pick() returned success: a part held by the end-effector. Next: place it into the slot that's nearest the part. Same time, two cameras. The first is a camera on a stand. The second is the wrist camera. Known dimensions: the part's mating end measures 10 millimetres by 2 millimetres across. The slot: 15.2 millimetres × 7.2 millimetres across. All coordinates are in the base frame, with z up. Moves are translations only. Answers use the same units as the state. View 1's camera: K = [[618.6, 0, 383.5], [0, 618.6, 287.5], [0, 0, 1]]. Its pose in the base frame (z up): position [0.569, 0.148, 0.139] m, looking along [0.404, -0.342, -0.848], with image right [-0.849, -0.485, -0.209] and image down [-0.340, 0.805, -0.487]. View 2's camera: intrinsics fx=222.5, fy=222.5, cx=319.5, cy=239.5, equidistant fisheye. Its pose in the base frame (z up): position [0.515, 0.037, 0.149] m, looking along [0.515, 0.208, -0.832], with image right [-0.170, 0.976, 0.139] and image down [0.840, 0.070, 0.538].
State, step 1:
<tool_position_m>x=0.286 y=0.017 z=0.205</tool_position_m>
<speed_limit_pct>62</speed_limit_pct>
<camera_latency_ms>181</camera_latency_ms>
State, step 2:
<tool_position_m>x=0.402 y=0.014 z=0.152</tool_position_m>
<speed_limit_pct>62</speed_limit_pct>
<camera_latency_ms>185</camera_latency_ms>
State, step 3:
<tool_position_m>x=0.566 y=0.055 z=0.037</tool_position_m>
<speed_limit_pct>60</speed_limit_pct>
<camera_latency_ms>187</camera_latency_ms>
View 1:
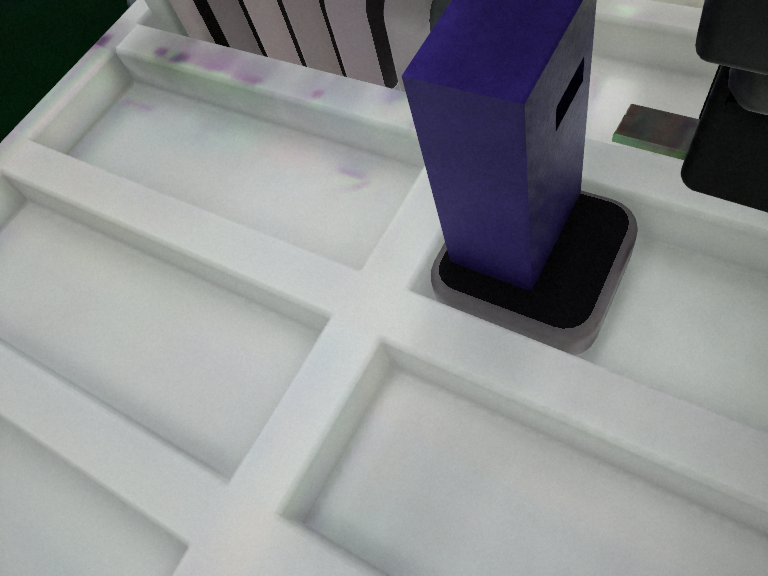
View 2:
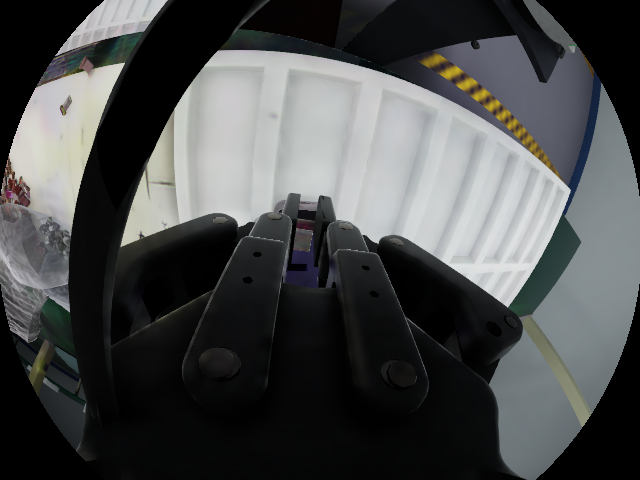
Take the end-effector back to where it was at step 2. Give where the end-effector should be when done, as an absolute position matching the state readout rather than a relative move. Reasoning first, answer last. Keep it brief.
Now at x=0.566 y=0.055 z=0.037
Move by x=-0.164 y=-0.041 z=0.115
x: 0.566 - 0.164 = 0.402
y: 0.055 - 0.041 = 0.014
z: 0.037 + 0.115 = 0.152
Answer: x=0.402 y=0.014 z=0.152
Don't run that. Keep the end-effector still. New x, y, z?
x=0.566 y=0.055 z=0.037
